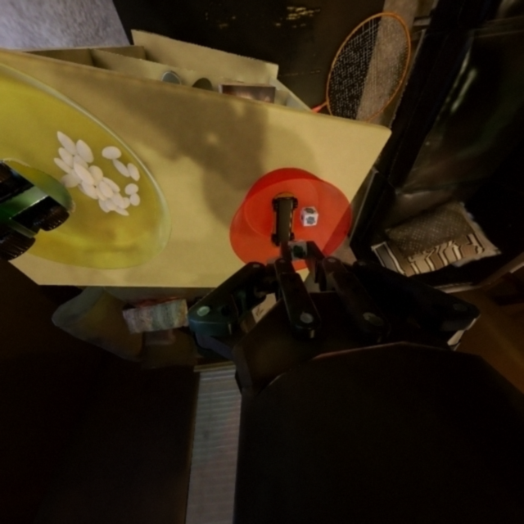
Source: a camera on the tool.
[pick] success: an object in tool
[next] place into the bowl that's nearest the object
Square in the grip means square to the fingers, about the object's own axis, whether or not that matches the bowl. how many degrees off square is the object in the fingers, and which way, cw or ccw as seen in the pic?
9° ccw
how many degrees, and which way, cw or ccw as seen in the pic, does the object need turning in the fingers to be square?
9° cw
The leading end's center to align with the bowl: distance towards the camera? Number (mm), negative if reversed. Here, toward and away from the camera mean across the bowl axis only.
0.3
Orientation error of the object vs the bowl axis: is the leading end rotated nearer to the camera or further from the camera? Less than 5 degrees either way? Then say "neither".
further
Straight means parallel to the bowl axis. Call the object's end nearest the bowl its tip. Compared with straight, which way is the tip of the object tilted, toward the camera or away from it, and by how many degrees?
Away from the camera, 36°
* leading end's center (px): x=294, y=248
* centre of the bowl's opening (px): x=290, y=236
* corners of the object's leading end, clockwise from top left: x=284, y=242, x=301, y=238, x=304, y=255, x=287, y=258
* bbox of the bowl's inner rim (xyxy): [231, 178, 350, 271]
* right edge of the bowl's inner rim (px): x=350, y=217
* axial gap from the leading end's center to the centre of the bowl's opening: 17.3 mm
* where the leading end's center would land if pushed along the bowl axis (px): x=290, y=236
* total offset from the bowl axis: 0.7 mm
